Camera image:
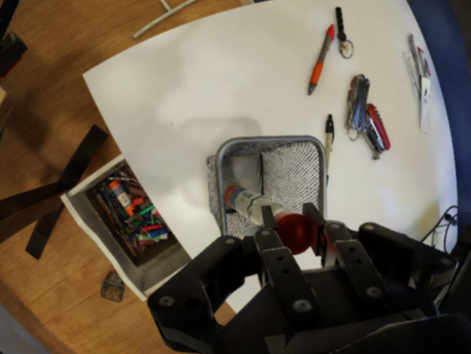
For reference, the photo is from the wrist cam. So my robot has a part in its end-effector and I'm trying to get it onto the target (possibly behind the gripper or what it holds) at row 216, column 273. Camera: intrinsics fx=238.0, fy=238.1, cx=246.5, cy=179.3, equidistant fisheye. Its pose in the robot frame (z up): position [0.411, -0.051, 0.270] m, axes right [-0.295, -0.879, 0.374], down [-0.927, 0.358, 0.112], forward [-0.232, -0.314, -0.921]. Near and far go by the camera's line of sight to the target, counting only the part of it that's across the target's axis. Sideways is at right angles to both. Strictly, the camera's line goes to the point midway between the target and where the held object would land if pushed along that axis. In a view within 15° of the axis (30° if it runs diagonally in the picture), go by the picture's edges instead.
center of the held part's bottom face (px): (287, 228)
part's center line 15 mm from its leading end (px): (291, 232)
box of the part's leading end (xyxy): [268, 210, 305, 247]
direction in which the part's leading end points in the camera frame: [-0.01, 0.04, 1.00]
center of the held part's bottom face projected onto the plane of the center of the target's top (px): (268, 218)

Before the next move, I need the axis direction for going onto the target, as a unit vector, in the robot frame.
[0.00, 0.00, -1.00]

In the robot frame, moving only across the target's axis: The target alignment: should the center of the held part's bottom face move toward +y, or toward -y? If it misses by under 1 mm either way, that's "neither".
-y

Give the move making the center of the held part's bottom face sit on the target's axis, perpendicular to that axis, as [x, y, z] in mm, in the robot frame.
[-0.8, -4.5, 0.0]

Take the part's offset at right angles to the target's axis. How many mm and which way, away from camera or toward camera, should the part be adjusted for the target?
3.5 mm away from the camera.

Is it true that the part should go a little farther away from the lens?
Yes

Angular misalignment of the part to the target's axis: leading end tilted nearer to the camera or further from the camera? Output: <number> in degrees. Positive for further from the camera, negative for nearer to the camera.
23.3

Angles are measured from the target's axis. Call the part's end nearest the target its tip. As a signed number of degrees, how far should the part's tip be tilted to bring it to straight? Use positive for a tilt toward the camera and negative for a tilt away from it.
+23.3°

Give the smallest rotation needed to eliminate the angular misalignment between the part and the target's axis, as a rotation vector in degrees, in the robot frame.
[17, -16, 0]
